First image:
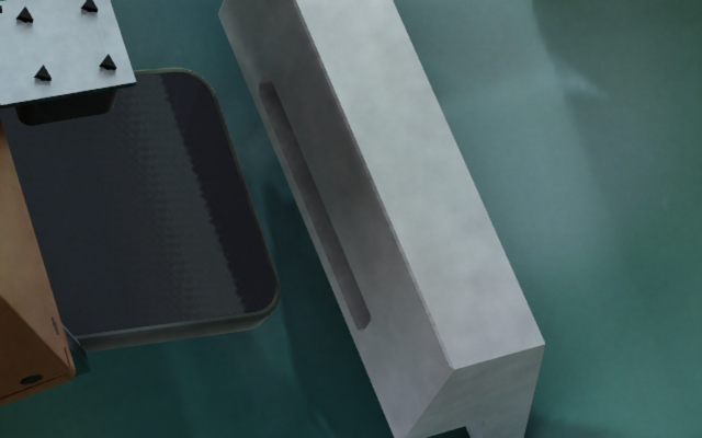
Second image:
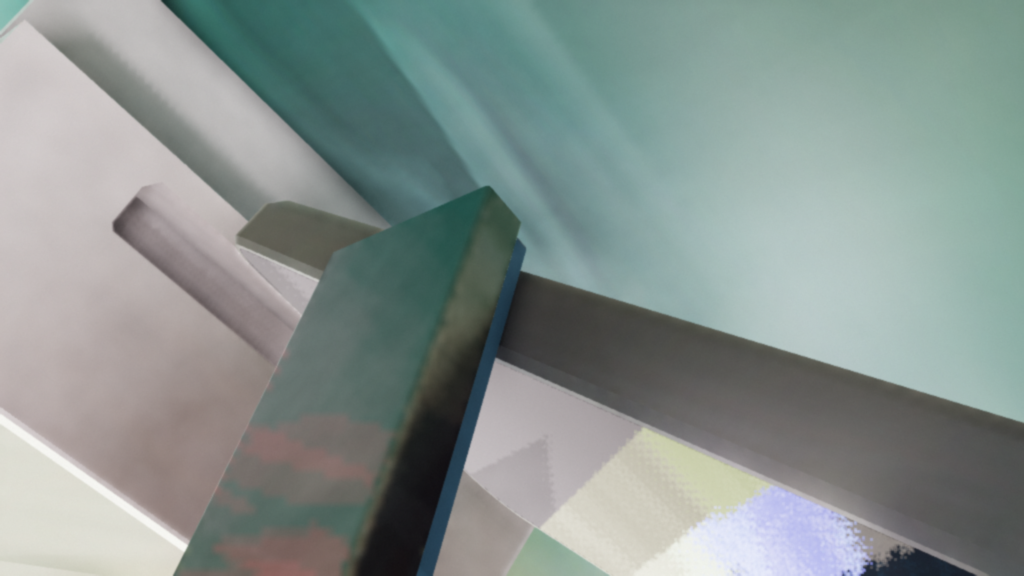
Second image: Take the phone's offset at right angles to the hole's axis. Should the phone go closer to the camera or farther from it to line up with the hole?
Closer
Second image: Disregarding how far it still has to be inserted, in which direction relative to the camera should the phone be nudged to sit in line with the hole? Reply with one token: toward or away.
toward
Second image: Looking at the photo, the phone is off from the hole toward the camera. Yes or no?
No
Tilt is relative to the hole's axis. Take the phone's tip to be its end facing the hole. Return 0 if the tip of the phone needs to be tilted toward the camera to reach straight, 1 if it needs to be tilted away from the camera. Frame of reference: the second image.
0
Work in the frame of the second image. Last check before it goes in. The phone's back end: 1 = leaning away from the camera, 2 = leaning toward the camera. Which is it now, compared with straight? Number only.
2
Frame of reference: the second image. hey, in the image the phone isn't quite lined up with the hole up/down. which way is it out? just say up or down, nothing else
down
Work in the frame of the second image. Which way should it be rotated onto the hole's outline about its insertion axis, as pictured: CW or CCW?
CCW
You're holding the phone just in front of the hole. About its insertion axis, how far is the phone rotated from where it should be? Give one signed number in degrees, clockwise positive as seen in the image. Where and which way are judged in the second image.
+2°
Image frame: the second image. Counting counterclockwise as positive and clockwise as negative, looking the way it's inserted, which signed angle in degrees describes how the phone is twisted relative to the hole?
-2°
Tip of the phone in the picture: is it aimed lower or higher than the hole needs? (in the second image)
higher
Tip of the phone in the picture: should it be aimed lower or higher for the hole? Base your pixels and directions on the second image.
lower
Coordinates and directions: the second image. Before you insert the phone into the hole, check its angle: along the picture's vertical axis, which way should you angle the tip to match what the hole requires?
Down
